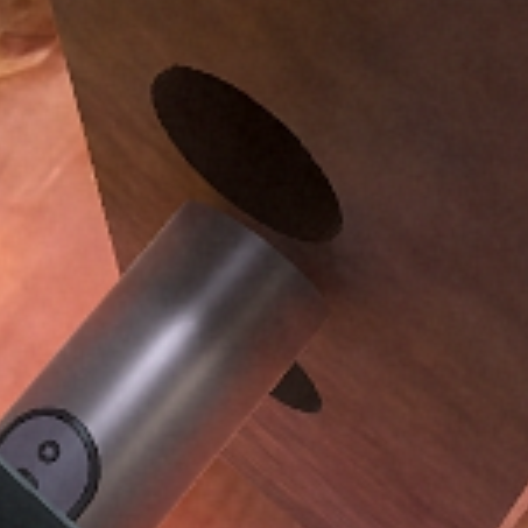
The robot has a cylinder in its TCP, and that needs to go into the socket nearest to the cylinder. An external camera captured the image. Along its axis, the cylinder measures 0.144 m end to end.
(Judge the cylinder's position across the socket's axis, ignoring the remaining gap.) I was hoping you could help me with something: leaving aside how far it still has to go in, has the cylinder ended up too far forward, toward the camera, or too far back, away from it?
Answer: back

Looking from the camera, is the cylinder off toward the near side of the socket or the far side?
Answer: Far side

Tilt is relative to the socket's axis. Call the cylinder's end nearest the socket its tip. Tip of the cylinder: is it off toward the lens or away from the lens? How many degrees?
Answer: Toward the lens, 6°

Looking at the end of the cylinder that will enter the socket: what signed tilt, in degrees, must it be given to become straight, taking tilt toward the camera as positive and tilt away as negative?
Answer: -6°

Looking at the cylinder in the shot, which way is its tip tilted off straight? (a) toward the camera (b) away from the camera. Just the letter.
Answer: a

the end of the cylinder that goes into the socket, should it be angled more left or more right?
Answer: right

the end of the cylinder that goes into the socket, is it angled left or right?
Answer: left

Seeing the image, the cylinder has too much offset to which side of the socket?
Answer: The right

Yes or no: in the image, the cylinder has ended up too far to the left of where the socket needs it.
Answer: No

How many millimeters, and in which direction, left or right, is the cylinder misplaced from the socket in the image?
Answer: 9.5 mm, right
